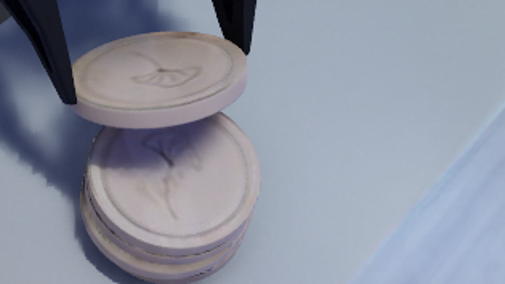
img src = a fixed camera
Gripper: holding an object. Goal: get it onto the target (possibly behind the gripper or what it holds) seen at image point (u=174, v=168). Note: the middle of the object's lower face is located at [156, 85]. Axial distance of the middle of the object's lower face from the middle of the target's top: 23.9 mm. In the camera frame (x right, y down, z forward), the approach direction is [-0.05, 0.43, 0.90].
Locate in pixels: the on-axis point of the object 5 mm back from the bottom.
[155, 75]
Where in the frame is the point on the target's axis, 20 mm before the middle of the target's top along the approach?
[180, 144]
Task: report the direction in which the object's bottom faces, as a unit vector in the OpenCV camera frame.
[0.13, 0.80, 0.59]
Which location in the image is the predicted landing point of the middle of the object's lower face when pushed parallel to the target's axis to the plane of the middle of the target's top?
[151, 116]
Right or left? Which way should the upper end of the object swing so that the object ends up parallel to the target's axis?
Right
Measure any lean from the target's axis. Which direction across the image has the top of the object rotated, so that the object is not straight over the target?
Left
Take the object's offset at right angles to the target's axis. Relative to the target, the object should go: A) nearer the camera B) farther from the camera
A
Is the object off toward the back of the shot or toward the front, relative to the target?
Toward the back
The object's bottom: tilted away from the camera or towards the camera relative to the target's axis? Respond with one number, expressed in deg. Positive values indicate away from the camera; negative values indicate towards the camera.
-26
